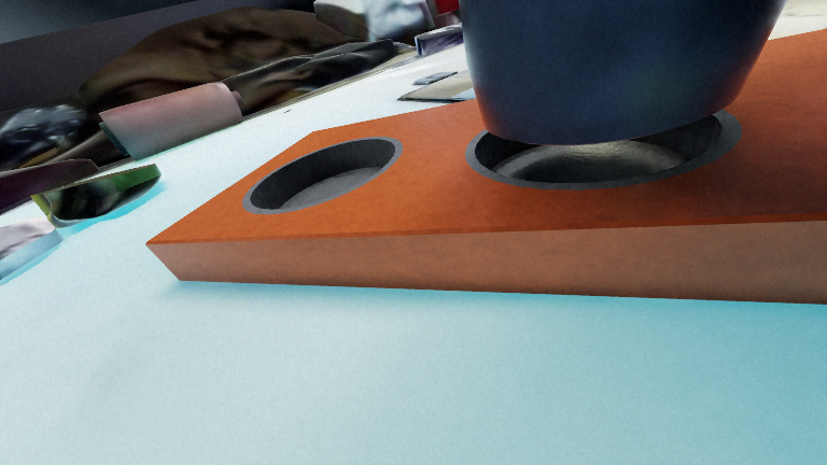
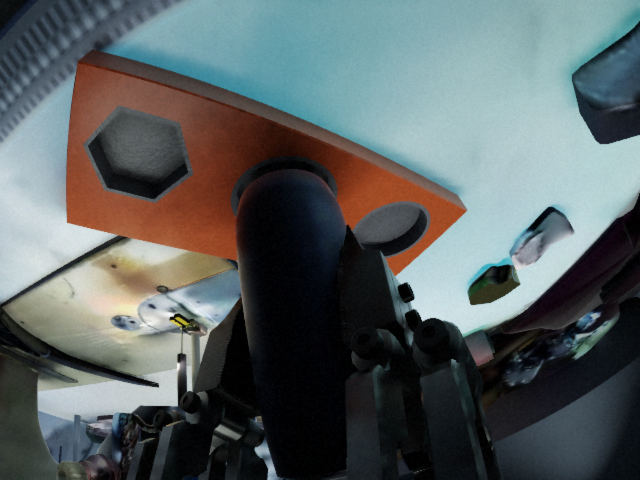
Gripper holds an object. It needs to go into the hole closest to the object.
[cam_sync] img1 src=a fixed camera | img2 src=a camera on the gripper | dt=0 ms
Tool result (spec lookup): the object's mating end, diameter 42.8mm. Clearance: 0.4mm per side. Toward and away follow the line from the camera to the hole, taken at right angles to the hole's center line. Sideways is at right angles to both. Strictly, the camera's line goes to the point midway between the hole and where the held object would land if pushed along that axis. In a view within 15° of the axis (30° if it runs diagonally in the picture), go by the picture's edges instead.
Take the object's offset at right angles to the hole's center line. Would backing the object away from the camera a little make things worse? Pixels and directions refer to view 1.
No
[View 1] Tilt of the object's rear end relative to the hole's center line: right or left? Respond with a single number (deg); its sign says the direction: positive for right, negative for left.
0
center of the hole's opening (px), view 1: (578, 132)
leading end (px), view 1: (588, 109)
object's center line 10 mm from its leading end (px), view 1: (592, 52)
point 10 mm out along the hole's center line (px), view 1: (581, 82)
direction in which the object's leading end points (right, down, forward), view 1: [0.25, 0.80, 0.55]
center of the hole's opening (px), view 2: (284, 200)
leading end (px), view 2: (285, 204)
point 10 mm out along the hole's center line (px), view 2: (287, 216)
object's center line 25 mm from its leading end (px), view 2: (294, 249)
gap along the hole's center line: 5.2 mm
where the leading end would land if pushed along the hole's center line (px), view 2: (284, 196)
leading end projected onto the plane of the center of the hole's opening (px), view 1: (586, 135)
